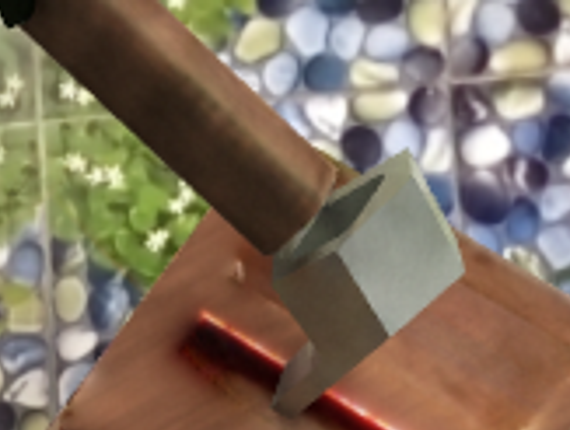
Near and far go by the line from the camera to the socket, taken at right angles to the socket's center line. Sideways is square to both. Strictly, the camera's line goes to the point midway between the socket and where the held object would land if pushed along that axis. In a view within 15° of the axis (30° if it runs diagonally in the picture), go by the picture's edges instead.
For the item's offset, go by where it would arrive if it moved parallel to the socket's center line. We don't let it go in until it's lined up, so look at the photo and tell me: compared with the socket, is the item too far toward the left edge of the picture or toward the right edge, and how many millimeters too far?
Toward the left edge, 7 mm
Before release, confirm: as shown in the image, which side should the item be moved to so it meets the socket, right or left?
Right
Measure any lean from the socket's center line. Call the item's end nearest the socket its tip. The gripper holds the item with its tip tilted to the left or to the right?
The tip is tilted to the right.
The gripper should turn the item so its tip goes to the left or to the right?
So the tip goes to the left.
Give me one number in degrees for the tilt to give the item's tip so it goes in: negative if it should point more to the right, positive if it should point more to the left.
+10°
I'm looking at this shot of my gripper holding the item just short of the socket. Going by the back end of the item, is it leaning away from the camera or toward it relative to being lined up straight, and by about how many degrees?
Away from the camera, 9°
